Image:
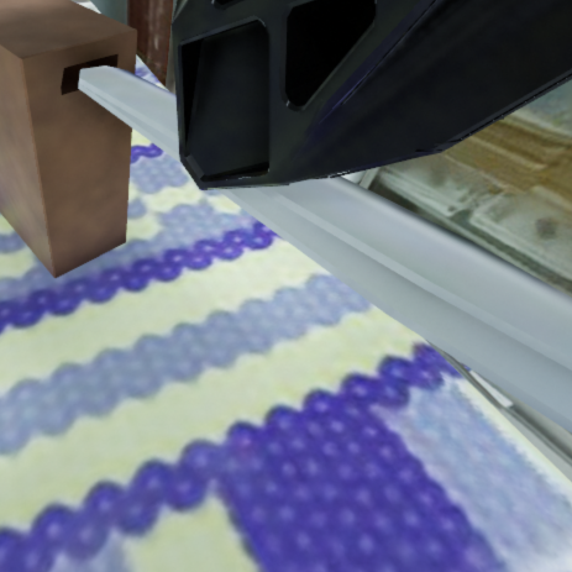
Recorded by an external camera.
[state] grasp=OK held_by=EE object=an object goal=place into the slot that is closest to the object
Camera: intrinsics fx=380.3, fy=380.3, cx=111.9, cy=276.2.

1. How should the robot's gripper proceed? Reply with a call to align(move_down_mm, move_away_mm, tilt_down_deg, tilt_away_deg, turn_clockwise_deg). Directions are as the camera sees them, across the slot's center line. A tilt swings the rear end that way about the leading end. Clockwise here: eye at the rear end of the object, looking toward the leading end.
align(0.5, -0.1, 0, 0, -5)
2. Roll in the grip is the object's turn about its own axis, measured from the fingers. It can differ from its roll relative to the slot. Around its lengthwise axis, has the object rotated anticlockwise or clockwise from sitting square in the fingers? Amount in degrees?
clockwise, 6°
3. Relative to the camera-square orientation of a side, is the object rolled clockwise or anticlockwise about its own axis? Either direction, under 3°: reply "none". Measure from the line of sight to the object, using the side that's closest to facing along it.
anticlockwise
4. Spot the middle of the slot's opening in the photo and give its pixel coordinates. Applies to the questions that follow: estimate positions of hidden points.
(90, 74)
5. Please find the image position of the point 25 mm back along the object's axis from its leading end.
(180, 125)
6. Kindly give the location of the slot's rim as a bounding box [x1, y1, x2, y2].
[60, 54, 118, 95]
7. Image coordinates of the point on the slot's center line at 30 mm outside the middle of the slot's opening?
(199, 140)
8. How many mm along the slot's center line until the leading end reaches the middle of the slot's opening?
0 mm
